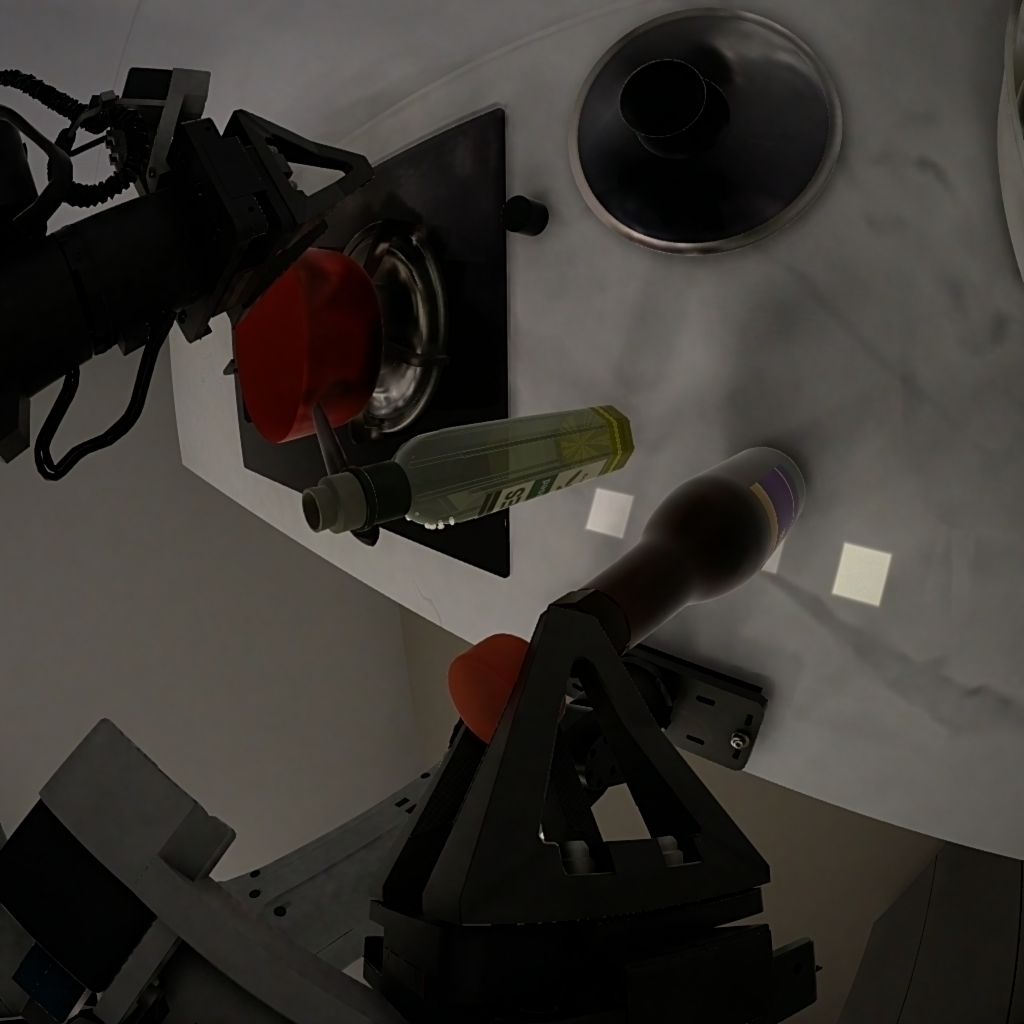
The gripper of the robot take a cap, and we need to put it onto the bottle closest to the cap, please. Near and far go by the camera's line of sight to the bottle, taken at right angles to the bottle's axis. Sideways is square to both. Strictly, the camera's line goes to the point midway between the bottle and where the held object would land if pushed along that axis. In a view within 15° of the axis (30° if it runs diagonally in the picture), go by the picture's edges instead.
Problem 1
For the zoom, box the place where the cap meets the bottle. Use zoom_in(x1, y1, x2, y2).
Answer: zoom_in(460, 570, 650, 760)
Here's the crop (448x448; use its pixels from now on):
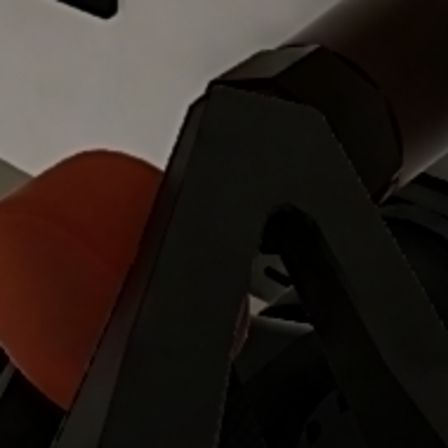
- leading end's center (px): [147, 260]
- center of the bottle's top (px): [266, 169]
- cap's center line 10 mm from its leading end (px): [87, 305]
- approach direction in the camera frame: [0.67, -0.24, 0.70]
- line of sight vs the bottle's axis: 46°
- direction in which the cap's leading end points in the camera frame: [0.66, -0.28, 0.70]
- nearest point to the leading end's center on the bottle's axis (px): [174, 235]
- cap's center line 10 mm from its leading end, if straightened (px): [86, 302]
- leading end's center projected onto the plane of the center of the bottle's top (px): [238, 195]
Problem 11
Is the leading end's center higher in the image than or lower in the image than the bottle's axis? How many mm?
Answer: 1 mm lower
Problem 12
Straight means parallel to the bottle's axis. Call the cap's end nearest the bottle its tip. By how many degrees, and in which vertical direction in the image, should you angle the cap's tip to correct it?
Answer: 2° down
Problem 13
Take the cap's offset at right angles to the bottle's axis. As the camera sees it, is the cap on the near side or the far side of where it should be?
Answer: the far side
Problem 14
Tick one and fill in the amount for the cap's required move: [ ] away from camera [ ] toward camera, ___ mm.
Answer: Toward camera, 7 mm
